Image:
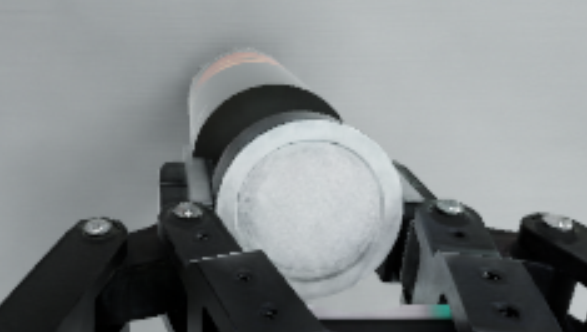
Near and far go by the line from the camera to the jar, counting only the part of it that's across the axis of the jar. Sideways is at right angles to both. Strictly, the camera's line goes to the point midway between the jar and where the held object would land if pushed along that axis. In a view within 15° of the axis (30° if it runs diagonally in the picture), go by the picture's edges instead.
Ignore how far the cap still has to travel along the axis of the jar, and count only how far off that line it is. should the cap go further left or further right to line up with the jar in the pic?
further left

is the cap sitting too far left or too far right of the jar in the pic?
too far right

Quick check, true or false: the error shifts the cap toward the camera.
False

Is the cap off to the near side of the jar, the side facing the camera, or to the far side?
far

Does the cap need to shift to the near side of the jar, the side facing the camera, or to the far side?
near

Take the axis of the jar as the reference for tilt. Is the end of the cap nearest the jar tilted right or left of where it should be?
left
